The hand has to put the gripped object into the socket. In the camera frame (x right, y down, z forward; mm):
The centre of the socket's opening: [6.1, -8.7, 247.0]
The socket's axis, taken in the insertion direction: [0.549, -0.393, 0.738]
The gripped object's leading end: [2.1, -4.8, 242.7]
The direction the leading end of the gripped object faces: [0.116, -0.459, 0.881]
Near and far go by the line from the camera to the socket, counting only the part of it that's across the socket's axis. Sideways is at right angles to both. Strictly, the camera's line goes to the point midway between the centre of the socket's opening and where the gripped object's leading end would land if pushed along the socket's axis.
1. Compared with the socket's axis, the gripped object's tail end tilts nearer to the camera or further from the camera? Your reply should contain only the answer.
nearer
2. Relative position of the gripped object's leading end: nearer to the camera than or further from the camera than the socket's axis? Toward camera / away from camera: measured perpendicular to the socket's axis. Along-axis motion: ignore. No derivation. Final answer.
further
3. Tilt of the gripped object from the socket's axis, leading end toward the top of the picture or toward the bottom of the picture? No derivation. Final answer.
up
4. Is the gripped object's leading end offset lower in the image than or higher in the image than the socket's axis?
lower
